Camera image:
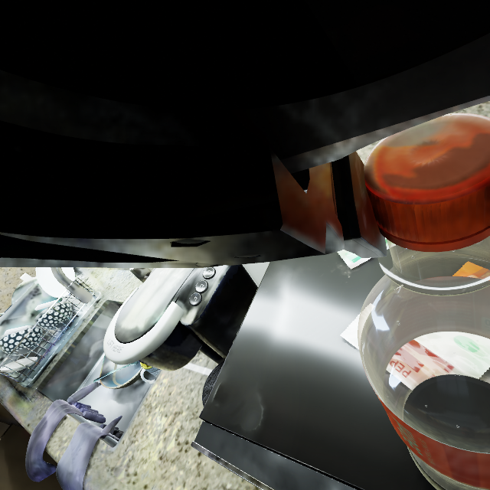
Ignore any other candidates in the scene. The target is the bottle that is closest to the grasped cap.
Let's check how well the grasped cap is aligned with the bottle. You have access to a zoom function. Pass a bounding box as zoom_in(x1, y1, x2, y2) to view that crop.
zoom_in(280, 110, 490, 320)
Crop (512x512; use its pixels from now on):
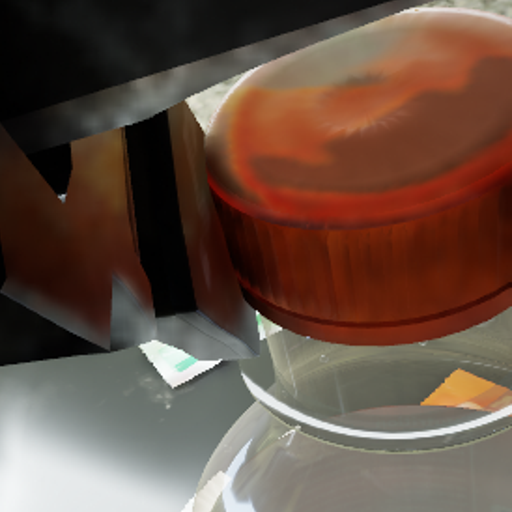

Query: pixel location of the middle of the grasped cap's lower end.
(377, 231)

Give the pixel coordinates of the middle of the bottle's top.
(387, 328)

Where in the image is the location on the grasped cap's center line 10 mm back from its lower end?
(369, 160)

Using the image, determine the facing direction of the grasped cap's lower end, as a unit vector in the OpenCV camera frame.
[0.48, 0.59, 0.65]

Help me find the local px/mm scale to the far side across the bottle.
6.3

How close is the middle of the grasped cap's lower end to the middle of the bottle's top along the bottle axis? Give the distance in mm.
14.8 mm

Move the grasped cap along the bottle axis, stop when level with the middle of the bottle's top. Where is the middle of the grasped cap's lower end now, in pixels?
(392, 327)

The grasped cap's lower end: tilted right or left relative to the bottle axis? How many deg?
1° left

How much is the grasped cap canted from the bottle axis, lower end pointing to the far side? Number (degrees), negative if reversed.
7
